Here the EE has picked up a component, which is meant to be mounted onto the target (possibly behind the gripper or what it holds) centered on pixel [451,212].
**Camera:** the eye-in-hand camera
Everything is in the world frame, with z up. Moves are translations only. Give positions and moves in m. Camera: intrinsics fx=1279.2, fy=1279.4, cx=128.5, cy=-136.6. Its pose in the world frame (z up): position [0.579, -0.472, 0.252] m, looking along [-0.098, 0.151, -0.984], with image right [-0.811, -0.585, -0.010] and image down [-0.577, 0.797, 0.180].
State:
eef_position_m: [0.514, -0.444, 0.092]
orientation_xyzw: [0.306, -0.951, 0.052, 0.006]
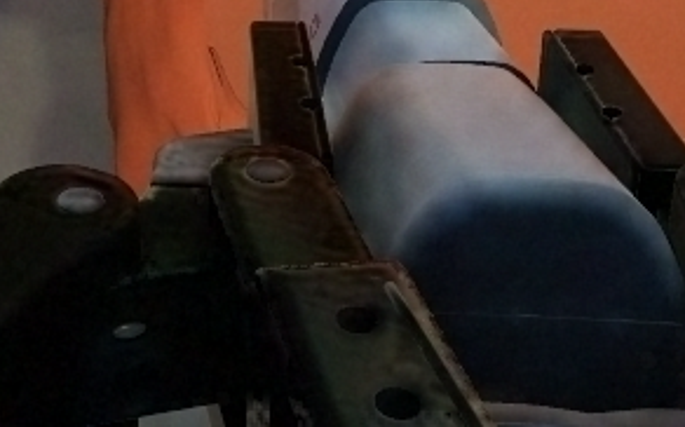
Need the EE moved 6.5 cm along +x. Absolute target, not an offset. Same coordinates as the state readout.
[0.579, -0.444, 0.092]
